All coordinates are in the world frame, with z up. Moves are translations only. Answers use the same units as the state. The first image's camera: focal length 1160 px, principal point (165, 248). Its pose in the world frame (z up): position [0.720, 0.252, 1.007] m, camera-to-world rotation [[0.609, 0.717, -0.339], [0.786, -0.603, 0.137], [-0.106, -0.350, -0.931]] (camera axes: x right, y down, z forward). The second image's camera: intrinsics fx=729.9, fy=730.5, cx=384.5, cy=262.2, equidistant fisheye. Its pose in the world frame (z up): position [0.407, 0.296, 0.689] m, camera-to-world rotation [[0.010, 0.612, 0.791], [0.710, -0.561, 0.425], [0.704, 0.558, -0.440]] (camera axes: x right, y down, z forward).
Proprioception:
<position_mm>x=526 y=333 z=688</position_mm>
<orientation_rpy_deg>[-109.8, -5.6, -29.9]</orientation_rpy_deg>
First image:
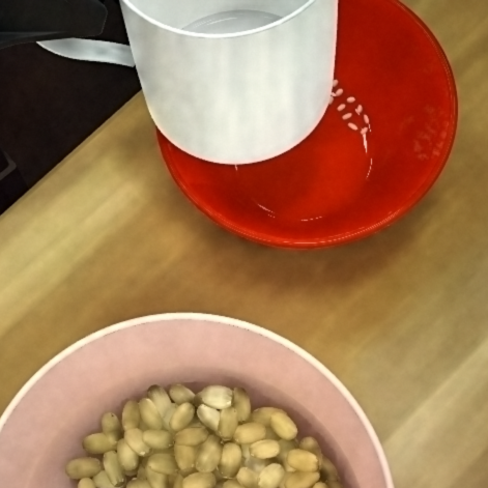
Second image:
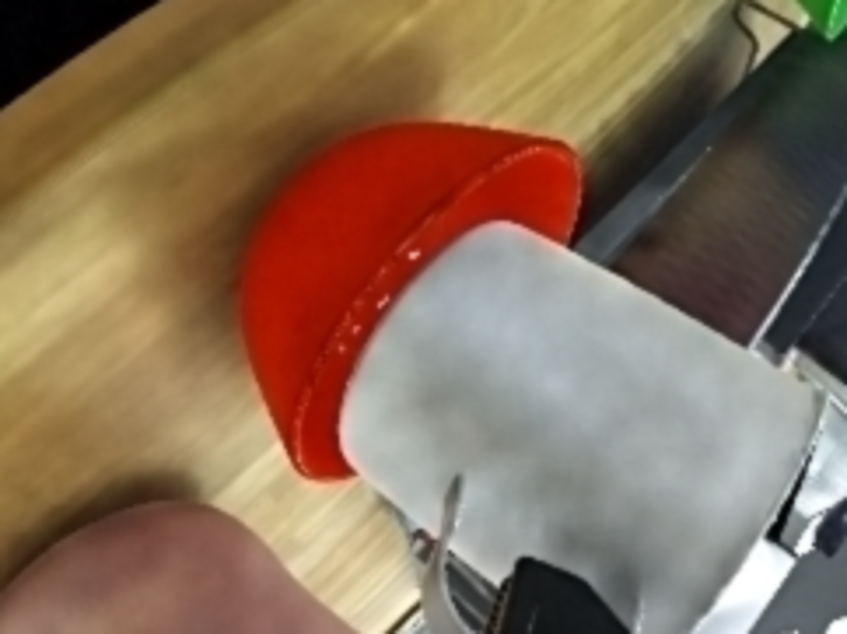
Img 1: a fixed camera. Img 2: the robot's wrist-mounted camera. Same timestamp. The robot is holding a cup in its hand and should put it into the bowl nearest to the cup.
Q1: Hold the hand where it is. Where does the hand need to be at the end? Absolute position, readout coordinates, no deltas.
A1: x=526 y=333 z=688
